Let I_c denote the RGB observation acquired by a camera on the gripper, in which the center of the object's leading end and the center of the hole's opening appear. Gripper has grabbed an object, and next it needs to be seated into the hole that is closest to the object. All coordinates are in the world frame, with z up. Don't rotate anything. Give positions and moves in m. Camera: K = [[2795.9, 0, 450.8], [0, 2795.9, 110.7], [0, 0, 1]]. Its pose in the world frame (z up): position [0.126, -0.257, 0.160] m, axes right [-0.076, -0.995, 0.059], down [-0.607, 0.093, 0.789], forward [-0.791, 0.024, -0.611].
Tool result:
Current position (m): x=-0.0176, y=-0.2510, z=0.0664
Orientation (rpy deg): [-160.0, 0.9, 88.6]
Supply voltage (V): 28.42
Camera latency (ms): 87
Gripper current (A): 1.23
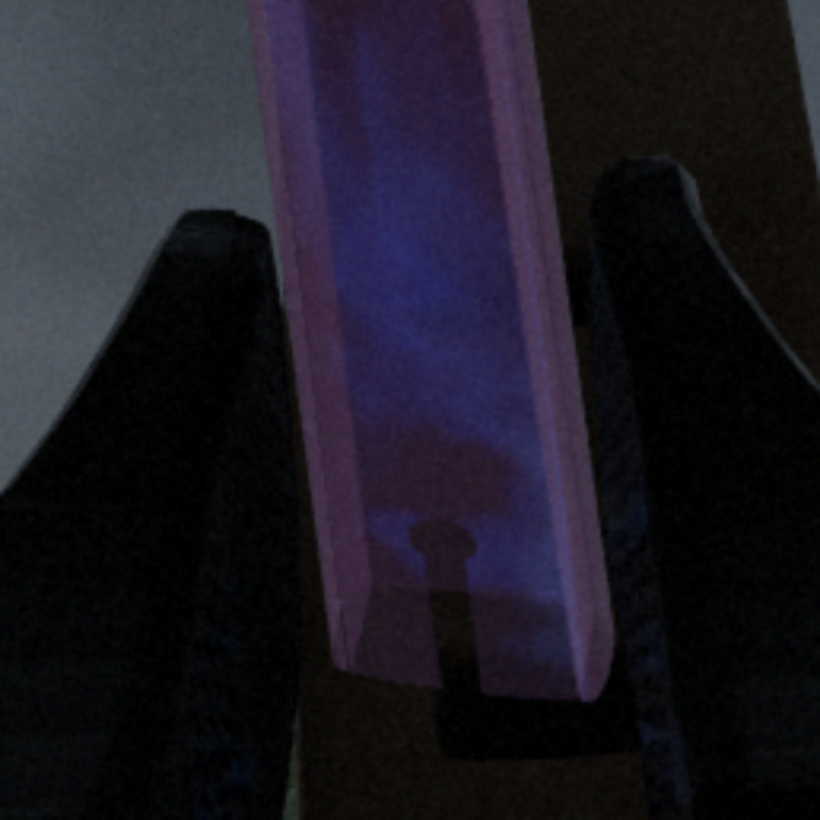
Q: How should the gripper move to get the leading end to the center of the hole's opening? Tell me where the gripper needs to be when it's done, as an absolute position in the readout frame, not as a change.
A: x=-0.0201, y=-0.2584, z=0.0692
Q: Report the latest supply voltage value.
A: 28.42 V
